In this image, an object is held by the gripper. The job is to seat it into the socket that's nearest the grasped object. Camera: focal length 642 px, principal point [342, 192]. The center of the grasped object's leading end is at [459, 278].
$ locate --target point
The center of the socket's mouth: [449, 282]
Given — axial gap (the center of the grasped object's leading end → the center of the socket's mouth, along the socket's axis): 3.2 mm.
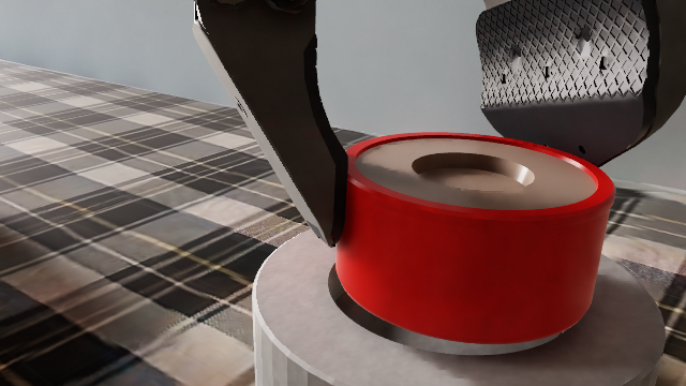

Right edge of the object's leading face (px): [588, 294]
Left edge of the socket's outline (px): [330, 269]
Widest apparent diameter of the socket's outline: 251 px
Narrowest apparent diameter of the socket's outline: 121 px
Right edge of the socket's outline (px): [577, 296]
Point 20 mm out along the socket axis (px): [457, 196]
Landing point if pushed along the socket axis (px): [458, 291]
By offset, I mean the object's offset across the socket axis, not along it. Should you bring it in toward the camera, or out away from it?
Out away from it
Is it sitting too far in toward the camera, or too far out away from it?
Too far in toward the camera
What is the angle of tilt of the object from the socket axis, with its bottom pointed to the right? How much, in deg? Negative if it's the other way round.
-1
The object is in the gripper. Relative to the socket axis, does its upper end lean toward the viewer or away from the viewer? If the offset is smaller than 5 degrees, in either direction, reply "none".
none
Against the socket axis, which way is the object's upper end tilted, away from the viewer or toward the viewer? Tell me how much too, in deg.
Away, 1 degree
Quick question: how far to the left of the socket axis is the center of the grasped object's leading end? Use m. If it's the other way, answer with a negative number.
-0.0019
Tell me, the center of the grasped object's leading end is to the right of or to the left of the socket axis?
Right
